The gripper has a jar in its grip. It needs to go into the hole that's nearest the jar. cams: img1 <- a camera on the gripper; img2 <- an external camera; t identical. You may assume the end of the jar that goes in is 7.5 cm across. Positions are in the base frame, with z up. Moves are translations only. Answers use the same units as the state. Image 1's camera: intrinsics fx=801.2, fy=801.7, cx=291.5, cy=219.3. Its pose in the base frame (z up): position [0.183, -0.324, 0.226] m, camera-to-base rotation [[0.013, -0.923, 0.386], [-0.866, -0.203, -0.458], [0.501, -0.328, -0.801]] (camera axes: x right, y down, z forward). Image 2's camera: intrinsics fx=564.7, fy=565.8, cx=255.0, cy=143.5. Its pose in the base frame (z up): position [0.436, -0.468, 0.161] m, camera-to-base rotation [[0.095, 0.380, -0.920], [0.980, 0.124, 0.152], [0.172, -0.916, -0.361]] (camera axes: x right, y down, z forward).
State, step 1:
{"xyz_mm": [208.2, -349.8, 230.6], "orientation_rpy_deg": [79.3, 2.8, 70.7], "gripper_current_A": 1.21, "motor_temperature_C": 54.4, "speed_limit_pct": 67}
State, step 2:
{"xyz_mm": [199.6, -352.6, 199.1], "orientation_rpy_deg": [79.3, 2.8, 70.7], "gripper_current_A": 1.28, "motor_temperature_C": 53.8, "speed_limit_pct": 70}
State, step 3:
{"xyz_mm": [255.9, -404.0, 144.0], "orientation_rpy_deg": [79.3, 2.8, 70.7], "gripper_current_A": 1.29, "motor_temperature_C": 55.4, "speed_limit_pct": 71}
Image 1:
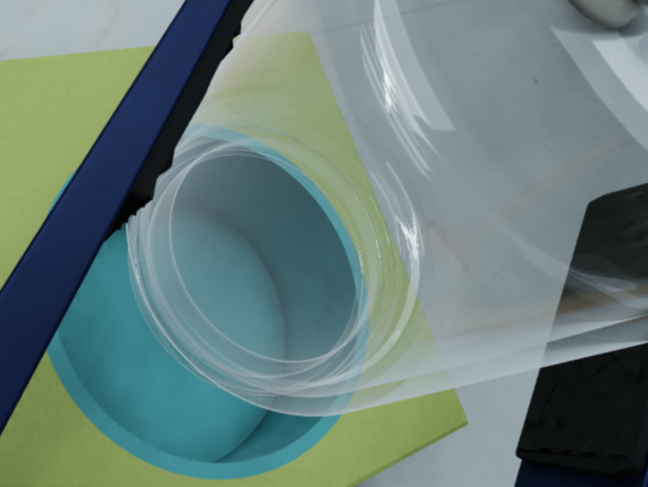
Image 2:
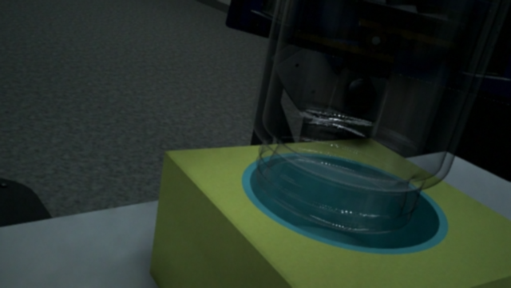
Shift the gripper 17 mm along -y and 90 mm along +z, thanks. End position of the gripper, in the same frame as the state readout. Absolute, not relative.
[255.9, -421.0, 234.0]
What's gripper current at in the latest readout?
1.29 A
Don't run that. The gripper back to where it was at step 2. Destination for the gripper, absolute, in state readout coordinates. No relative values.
[199.6, -352.6, 199.1]
